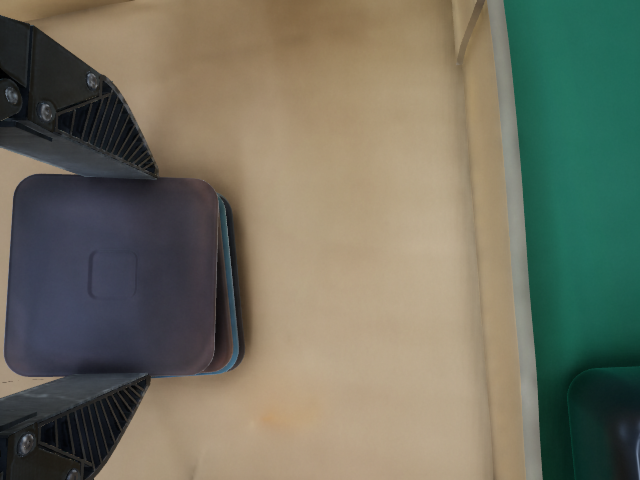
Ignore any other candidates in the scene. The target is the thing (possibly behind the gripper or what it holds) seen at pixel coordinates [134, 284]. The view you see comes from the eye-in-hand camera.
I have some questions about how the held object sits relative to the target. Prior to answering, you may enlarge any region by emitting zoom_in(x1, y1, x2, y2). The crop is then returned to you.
zoom_in(0, 100, 340, 440)
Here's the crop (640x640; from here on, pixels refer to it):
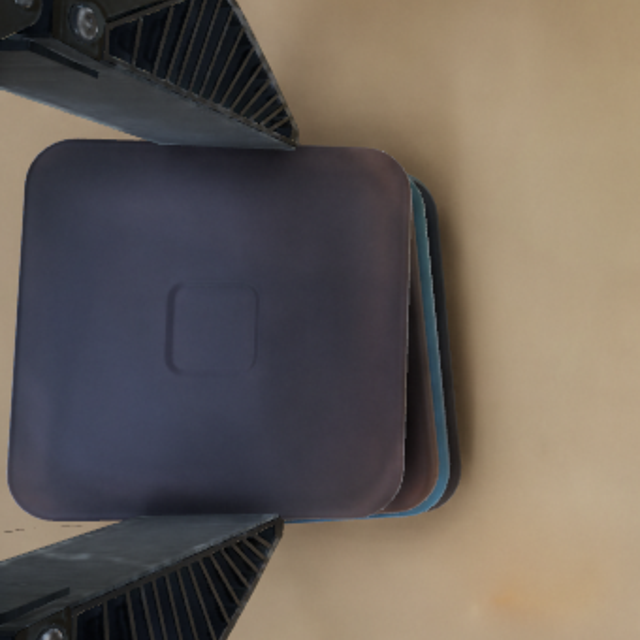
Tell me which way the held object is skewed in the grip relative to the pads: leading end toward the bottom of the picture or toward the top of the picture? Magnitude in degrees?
Unclear from this view: somewhere between 14° up and 13° down. A closer look or another angle would help.
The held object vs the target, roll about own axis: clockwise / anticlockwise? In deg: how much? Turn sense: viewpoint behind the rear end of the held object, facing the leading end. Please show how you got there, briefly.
Across its leading end, its midline runs from (209, 518) to (226, 144)
Matched to the target, that would run from (232, 517) to (203, 144)
So it's rolled about 7° clockwise
=> clockwise, 7°
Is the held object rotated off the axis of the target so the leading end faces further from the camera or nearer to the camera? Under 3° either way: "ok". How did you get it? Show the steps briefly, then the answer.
Leading end at (218, 328)
10 mm back along its center line: (201, 328)
If it were straight, that would be at (187, 331)
The difference has a component of 12.6 px nearer to the camera
At about 4.88 px/mm, that's 12.6 / 4.88 = 2.6 mm
Its rear end leans asin(2.6 / 10) = 15° that way, so its leading end points further from the camera
=> further
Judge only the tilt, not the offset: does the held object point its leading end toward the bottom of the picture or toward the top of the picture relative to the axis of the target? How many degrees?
down, 2°
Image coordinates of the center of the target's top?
(252, 347)
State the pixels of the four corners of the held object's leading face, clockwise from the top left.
(32, 138), (413, 149), (402, 517), (8, 520)
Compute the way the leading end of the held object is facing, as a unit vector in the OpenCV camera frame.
[-0.10, 0.08, 0.99]
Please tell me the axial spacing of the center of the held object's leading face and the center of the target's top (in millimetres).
11.9 mm
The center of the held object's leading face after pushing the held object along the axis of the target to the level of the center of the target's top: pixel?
(250, 325)
